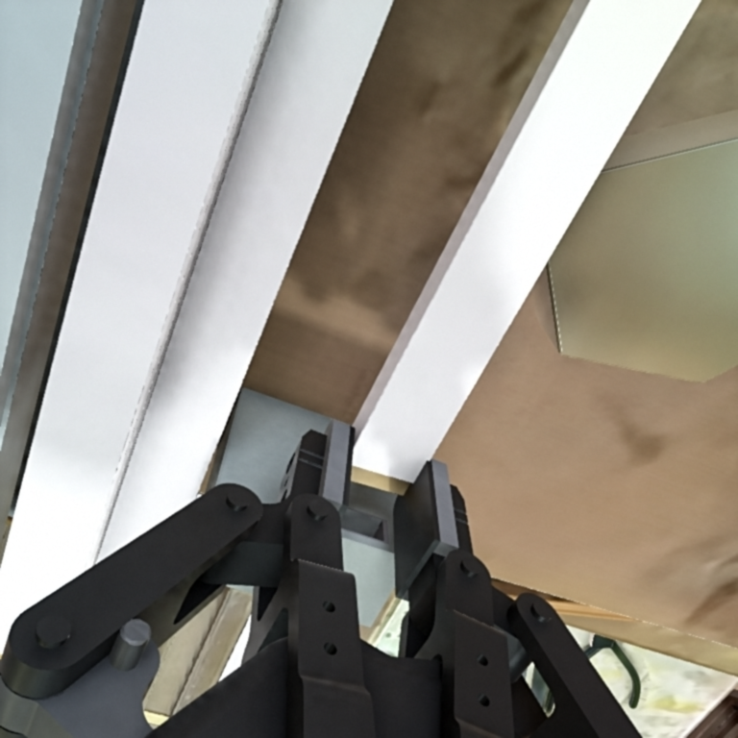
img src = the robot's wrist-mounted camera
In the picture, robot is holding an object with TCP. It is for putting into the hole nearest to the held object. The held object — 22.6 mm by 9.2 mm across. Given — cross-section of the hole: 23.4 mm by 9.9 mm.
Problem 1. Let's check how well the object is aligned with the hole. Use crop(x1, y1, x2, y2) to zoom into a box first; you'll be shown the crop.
crop(270, 210, 690, 630)
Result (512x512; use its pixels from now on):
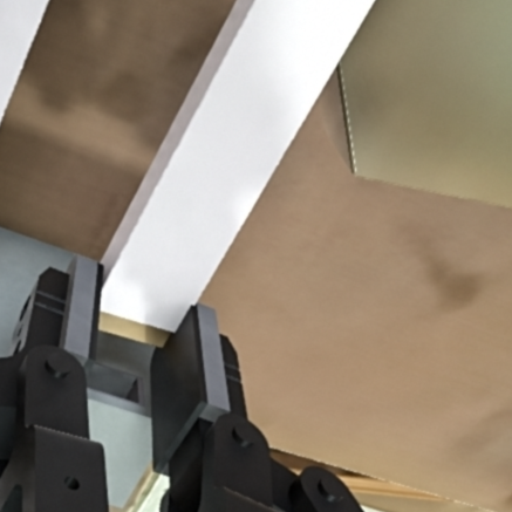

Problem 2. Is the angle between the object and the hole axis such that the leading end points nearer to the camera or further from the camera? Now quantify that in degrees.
2 deg nearer

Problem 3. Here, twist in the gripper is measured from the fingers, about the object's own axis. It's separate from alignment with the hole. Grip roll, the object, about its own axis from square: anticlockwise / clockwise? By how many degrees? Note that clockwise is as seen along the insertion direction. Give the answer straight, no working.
8 deg anticlockwise

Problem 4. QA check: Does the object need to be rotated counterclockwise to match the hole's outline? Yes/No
No

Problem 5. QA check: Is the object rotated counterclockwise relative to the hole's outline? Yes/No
Yes

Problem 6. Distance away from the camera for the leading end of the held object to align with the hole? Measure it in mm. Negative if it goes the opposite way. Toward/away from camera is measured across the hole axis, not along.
1.6

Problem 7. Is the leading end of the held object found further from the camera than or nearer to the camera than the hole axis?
Nearer
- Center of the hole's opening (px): [95, 376]
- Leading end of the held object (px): [121, 330]
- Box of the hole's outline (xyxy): [51, 350, 139, 403]
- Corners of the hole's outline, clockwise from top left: [53, 350], [137, 377], [139, 403], [51, 376]
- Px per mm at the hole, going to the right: 4.0
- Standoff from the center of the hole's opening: 16.5 mm
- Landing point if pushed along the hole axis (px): [94, 380]
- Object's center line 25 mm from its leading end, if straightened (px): [164, 248]
